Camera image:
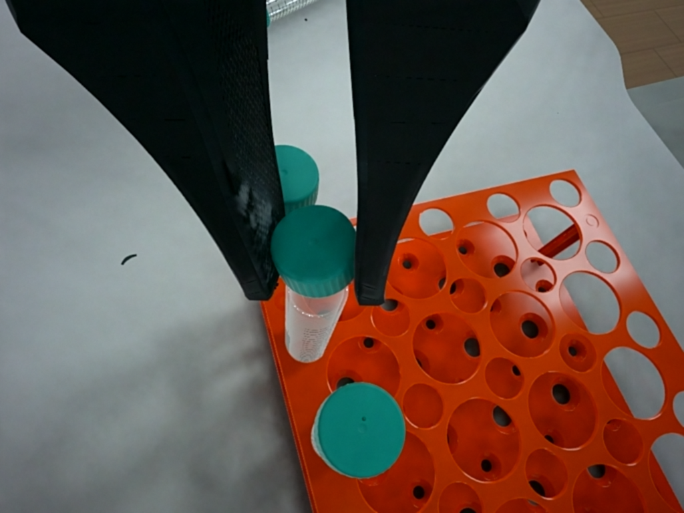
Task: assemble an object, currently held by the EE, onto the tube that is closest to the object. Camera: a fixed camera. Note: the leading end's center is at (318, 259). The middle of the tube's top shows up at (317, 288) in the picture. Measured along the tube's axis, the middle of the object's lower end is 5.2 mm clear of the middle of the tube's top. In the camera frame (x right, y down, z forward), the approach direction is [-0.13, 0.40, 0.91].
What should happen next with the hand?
Swing the object's upper end 12 deg to the right, pivoting on its leading end. Move the object 1.2 mm to the right and 6.1 mm nearer to the camera. Then guide it straight on.
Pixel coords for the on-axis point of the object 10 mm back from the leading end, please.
(313, 242)
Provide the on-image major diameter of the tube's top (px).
63
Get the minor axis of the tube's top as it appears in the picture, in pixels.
59
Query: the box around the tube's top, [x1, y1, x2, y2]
[285, 259, 348, 319]
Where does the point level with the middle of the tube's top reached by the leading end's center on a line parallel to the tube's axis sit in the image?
(317, 266)
